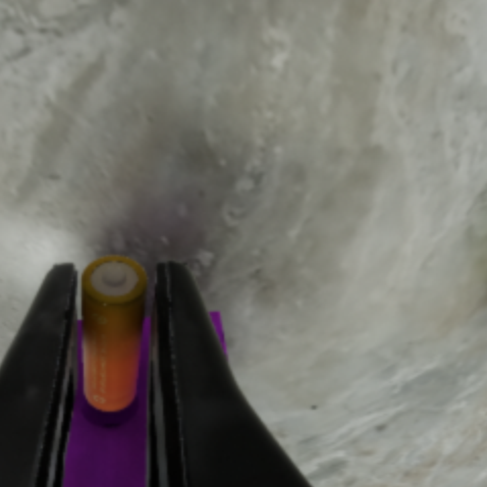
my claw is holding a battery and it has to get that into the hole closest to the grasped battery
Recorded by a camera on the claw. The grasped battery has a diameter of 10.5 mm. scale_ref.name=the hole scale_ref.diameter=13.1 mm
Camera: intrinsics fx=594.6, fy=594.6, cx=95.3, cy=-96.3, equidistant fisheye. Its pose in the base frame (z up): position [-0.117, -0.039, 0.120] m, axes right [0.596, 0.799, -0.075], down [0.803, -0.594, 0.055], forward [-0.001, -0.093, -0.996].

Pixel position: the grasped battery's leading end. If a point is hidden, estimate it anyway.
(110, 392)

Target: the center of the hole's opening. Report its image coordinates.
(109, 403)

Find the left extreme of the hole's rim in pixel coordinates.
(79, 405)

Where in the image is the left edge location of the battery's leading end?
(84, 394)

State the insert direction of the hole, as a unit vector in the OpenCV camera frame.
[0.07, 0.96, 0.27]

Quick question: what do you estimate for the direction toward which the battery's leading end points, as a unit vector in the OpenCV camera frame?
[0.00, 0.96, 0.29]

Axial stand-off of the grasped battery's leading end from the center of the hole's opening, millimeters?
9.8 mm

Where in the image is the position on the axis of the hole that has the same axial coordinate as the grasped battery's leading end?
(106, 384)

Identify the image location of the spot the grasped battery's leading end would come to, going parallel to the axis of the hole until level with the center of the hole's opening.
(112, 410)

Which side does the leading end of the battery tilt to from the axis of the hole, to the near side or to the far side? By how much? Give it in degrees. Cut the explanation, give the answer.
far side, 1 degree

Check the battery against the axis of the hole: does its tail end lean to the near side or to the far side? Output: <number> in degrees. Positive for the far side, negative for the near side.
-1

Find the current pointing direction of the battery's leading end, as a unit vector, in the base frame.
[0.77, -0.59, -0.24]

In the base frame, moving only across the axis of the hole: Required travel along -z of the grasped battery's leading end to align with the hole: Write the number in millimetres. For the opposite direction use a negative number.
1.9

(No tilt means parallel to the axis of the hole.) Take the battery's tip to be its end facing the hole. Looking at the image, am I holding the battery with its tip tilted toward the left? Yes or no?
Yes

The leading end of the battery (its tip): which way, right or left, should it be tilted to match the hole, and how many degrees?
Right, 4°

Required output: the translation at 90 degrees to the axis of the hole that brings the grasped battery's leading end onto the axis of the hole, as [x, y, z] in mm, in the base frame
[-0.8, -0.4, -1.9]

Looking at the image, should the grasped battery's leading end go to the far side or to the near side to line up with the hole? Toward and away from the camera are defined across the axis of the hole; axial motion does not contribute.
far side

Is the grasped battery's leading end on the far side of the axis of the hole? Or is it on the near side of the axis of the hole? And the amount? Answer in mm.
near side, 2.1 mm

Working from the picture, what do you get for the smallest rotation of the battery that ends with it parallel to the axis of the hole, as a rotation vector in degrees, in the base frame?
[0, -1, 4]
